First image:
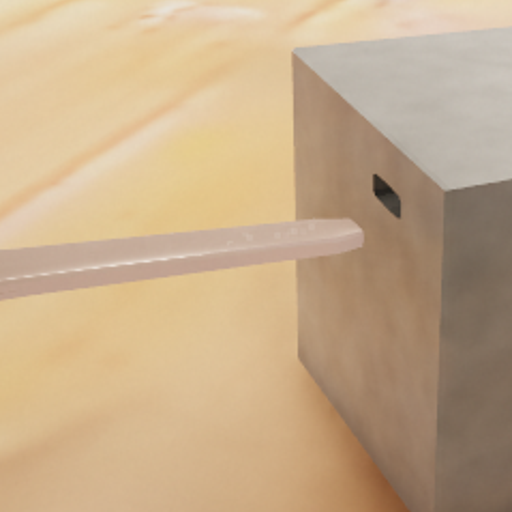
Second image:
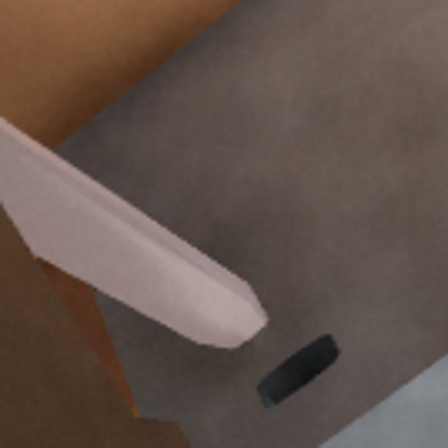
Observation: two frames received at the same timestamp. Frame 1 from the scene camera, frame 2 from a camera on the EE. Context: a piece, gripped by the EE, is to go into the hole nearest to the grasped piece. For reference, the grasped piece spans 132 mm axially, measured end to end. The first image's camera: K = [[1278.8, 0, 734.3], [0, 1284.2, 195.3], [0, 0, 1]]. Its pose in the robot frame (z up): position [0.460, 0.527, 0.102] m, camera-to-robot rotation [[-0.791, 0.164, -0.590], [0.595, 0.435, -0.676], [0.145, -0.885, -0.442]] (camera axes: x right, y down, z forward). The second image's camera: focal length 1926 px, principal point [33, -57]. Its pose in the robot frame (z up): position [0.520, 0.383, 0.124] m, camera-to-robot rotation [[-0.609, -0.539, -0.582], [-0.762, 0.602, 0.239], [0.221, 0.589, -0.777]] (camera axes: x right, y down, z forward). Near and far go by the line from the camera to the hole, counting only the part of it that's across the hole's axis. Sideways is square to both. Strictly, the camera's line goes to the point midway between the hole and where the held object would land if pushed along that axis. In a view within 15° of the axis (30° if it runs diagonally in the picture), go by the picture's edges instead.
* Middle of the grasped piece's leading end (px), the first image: [355, 232]
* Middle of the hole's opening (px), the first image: [386, 196]
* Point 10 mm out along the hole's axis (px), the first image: [287, 213]
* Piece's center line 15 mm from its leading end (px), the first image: [200, 250]
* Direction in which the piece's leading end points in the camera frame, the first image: [0.75, -0.09, 0.65]
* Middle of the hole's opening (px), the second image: [297, 370]
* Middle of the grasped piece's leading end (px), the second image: [245, 327]
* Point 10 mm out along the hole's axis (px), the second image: [220, 310]
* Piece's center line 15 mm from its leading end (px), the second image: [123, 253]
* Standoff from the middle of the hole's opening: 3.7 mm
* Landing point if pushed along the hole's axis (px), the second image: [272, 348]
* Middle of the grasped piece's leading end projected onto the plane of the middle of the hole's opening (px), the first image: [390, 226]

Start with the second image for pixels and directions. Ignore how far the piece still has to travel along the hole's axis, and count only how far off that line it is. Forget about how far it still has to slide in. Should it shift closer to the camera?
Yes

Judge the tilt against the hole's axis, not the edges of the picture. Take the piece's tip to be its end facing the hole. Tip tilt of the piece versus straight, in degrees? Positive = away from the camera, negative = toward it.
+4°

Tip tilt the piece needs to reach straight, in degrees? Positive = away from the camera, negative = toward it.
-4°

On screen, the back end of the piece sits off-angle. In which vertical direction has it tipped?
Down

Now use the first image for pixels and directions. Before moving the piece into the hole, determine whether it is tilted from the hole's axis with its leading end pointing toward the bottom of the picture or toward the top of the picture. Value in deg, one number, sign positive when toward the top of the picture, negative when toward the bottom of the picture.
-4

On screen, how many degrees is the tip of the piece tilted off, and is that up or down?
4°, down

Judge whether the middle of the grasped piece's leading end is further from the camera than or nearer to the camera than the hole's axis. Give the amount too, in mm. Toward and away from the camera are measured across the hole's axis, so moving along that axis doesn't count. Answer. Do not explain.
0.6 mm further
